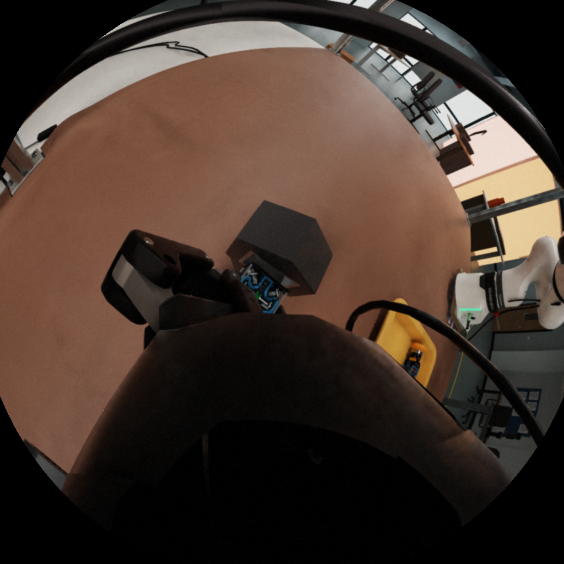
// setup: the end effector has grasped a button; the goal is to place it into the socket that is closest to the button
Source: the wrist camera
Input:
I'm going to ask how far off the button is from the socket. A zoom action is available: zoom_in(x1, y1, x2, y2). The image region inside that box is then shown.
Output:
zoom_in(210, 200, 340, 330)
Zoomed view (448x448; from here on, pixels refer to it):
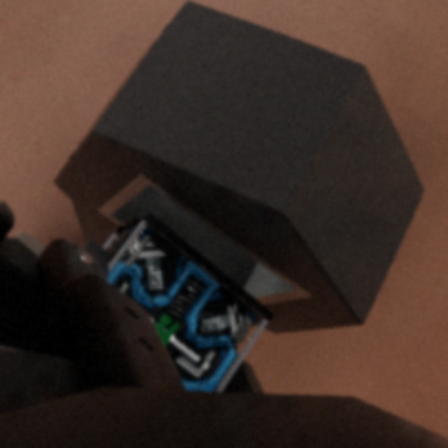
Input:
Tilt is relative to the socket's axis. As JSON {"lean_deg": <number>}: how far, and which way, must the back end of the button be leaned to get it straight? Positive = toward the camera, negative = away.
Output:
{"lean_deg": 3}
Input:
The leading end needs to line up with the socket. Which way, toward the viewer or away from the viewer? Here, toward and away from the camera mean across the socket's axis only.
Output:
Away
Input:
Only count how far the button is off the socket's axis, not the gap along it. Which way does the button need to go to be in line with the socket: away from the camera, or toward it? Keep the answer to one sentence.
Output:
It needs to go away from the camera.
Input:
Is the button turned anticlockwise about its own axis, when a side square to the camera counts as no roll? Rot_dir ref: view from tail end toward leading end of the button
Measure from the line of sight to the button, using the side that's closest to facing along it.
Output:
No
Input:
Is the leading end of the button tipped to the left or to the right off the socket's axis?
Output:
Right
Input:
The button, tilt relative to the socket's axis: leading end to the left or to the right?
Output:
Right
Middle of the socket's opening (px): (197, 250)
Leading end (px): (191, 267)
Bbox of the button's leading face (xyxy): [117, 210, 274, 314]
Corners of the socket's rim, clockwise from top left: (109, 215), (149, 185), (296, 289), (236, 301)
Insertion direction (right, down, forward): [0.45, -0.83, 0.32]
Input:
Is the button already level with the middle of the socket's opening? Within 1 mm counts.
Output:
No
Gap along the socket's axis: 0.55 cm
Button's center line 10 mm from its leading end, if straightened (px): (171, 304)
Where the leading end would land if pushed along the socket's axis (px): (203, 248)
